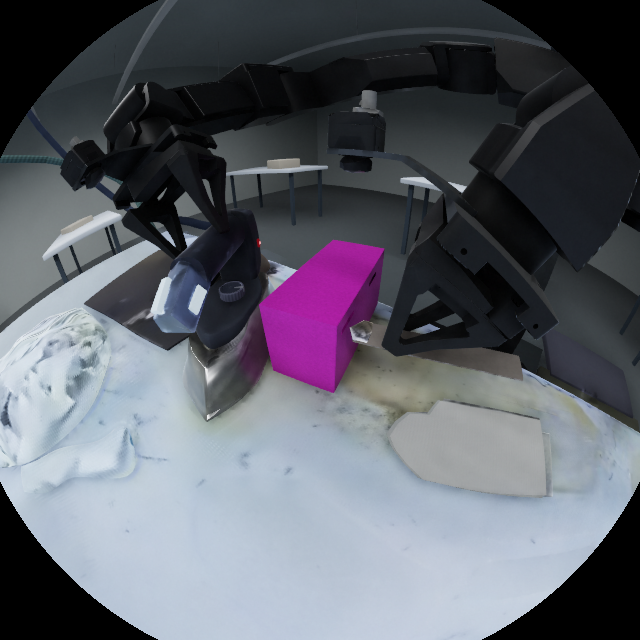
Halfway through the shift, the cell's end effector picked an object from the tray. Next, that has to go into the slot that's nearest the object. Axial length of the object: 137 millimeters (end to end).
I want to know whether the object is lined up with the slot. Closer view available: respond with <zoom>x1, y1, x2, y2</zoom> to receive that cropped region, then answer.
<zoom>340, 270, 480, 410</zoom>
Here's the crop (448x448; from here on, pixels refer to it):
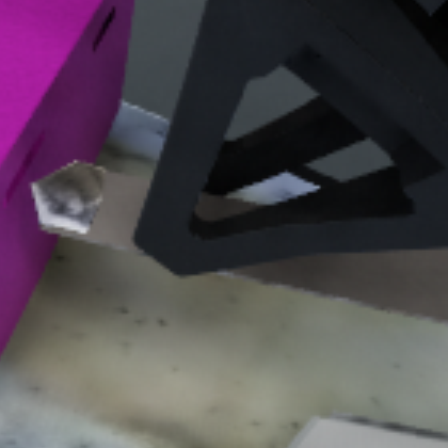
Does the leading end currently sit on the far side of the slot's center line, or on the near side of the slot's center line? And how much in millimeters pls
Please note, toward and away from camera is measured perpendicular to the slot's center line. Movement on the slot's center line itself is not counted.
Unclear from this view: somewhere between 5.0 mm to the near side and 9.0 mm to the far side. I'd look again from closer, or from another side.
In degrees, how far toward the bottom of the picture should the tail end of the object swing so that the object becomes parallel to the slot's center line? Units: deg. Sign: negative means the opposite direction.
2.4
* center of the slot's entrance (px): (25, 165)
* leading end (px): (30, 187)
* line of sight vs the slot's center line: 76.7°
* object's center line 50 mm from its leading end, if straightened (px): (234, 243)
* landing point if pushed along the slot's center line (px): (23, 185)
